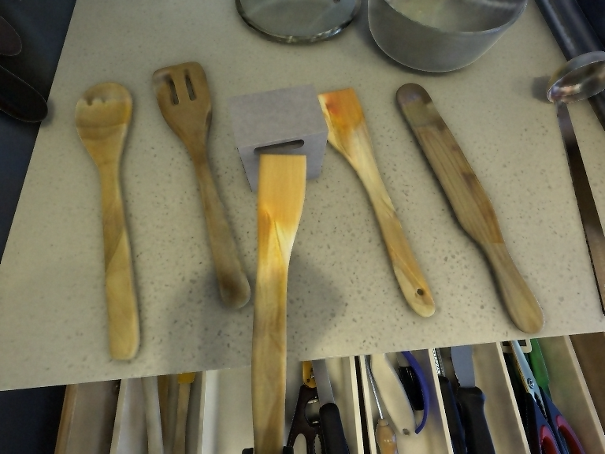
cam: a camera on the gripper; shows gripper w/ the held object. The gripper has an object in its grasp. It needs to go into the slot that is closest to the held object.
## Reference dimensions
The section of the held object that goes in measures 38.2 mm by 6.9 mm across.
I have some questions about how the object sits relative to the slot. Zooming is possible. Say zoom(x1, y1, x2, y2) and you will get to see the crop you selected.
zoom(150, 120, 400, 370)
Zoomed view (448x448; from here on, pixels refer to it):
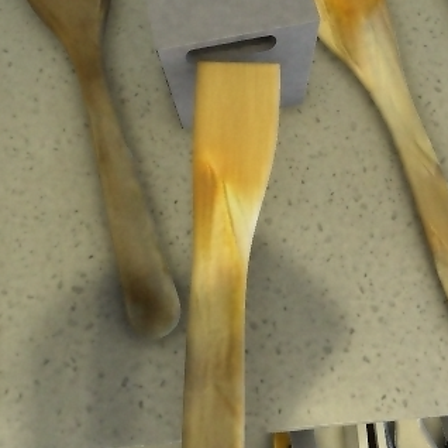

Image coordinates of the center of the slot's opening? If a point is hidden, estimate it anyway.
[231, 50]

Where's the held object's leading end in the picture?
[238, 63]

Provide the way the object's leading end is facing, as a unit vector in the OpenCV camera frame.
[-0.01, -0.95, 0.33]

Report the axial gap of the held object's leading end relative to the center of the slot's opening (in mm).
6.0

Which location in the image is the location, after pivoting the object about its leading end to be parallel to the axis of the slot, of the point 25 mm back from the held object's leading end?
[251, 110]

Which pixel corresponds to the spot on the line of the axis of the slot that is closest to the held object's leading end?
[234, 61]

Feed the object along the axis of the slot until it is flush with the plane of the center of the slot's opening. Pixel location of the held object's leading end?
[235, 52]

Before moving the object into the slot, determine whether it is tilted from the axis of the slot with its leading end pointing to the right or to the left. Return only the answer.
Right

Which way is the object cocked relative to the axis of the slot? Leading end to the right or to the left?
Right

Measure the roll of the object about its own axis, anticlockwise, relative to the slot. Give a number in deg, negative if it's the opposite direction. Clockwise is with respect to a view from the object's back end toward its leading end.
-1

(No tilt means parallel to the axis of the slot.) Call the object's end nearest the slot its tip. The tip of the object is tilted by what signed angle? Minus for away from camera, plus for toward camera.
-3°

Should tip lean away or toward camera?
toward

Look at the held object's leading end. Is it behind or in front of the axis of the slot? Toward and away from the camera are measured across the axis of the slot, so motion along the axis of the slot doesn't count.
Behind
